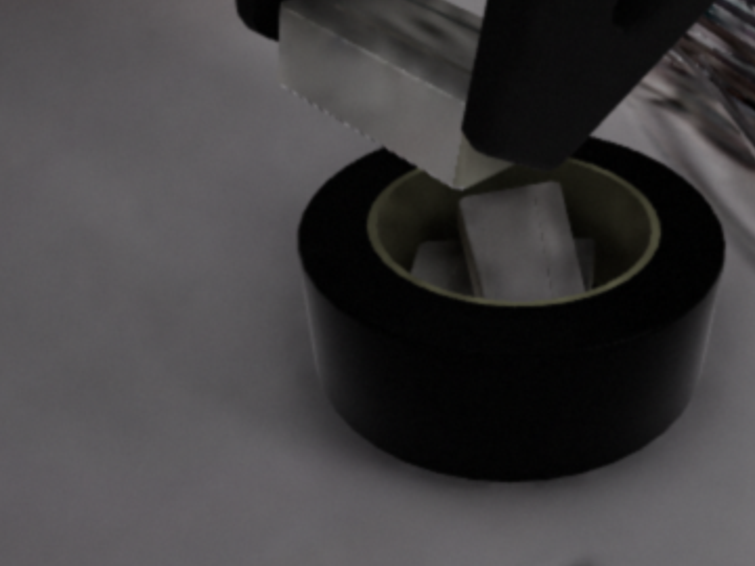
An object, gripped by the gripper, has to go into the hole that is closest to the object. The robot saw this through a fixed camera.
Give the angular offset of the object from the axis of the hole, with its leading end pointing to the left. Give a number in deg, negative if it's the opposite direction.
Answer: 10
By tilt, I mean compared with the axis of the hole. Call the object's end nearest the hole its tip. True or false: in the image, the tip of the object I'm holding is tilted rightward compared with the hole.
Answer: False
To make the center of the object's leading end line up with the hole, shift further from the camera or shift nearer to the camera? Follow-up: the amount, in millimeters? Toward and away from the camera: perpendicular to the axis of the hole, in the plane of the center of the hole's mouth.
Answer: 14.1 mm further
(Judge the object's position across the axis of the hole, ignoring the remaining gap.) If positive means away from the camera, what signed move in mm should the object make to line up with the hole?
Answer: +14.1 mm
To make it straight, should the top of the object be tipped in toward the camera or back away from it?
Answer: It should be tipped 2 degrees in toward the camera.
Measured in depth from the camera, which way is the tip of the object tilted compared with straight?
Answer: Toward the camera
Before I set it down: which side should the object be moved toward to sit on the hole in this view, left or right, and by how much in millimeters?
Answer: Right, 11.3 millimeters
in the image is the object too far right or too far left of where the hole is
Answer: too far left
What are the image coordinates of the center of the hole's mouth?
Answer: (516, 216)
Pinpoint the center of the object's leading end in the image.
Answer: (418, 110)
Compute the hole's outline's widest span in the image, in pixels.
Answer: 276
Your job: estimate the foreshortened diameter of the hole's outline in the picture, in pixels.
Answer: 146
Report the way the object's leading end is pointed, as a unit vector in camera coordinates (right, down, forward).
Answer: [-0.24, 0.82, 0.52]
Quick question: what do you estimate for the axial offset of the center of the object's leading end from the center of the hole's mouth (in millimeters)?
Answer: 22.0
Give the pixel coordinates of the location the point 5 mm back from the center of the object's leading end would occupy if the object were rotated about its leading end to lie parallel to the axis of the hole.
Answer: (416, 64)
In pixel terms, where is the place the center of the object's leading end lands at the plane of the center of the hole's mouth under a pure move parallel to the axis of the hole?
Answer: (427, 278)
